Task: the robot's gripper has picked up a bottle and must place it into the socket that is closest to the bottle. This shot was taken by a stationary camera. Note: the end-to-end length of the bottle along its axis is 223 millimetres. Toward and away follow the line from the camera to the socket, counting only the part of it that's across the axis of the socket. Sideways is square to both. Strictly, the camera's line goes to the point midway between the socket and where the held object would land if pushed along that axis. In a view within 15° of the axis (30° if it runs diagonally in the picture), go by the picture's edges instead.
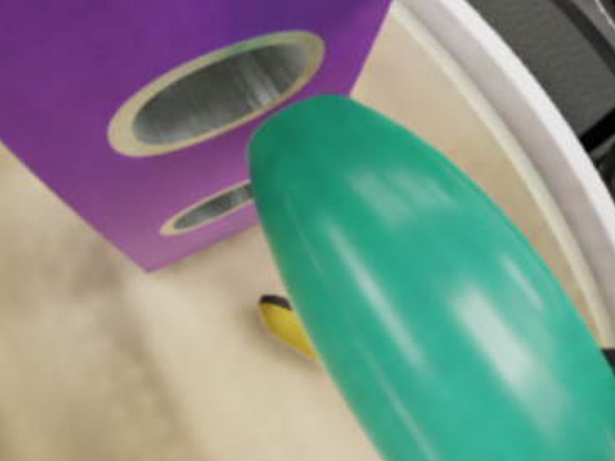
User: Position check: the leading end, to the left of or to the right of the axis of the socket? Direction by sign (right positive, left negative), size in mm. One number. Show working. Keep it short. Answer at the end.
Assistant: Leading end at (291, 117), socket at (224, 96)
Gap along the axis ≈ 10.4 mm
Pushed straight in, it lands at (269, 84)
Its miss has a component of 44.3 px right
Scale that way ≈ 4.29 px/mm
Offset = 44.3 / 4.29 = 10.3 mm
Final answer: +10.3

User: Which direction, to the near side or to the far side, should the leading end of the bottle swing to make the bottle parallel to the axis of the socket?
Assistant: Near side

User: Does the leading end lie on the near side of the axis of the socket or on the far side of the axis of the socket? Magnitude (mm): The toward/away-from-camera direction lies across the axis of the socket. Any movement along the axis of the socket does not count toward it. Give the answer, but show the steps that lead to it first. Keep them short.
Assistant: Leading end at (291, 117), socket at (224, 96)
Gap along the axis ≈ 10.4 mm
Pushed straight in, it lands at (269, 84)
Its miss has a component of 14.6 px to the far side
Scale that way ≈ 2.14 px/mm
Offset = 14.6 / 2.14 = 6.8 mm
Final answer: 6.8 mm to the far side

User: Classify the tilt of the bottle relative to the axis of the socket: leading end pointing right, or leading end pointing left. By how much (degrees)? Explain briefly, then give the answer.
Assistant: Leading end at (291, 117)
50 mm back along its center line: (432, 304)
If it were straight, that would be at (409, 313)
The difference has a component of 20.4 px right
At about 5.22 px/mm, that's 20.4 / 5.22 = 3.9 mm
Its tail end leans asin(3.9 / 50) = 4° that way, so its leading end points left
Final answer: 4 degrees left
